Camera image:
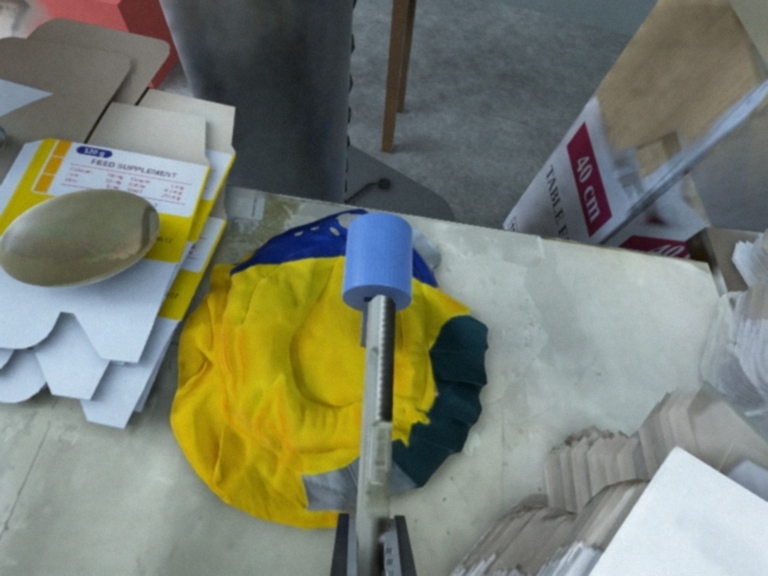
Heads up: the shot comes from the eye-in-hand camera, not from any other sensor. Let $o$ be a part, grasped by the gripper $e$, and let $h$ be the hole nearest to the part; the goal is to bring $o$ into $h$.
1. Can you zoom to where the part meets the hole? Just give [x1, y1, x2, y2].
[330, 270, 450, 390]
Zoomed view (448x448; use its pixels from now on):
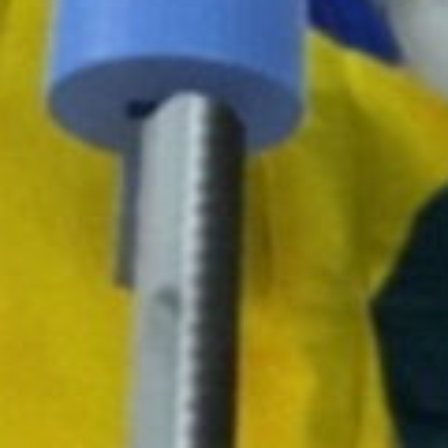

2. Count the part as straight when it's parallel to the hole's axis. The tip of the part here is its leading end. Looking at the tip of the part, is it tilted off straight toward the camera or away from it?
Toward

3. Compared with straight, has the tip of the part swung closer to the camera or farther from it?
closer

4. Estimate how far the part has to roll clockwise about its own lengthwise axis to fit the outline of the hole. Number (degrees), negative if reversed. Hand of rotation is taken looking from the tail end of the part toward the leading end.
-15

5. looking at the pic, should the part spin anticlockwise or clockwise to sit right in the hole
anticlockwise

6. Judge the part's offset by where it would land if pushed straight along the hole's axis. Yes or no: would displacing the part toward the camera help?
No

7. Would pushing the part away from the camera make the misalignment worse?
No

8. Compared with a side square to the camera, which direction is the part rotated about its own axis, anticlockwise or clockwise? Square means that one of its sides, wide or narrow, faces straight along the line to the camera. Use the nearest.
clockwise

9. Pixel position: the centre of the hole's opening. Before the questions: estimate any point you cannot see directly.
(174, 112)

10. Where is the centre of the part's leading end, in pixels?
(196, 102)

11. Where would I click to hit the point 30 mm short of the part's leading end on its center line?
(184, 376)

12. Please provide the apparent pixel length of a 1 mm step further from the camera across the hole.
3.6

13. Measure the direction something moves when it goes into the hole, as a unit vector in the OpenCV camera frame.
[0.04, -0.90, 0.44]

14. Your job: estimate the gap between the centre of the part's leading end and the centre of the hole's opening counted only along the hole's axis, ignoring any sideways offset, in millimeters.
2.2 mm

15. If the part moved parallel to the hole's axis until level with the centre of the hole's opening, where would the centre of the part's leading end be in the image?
(196, 84)

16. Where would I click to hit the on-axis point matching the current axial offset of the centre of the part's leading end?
(173, 130)
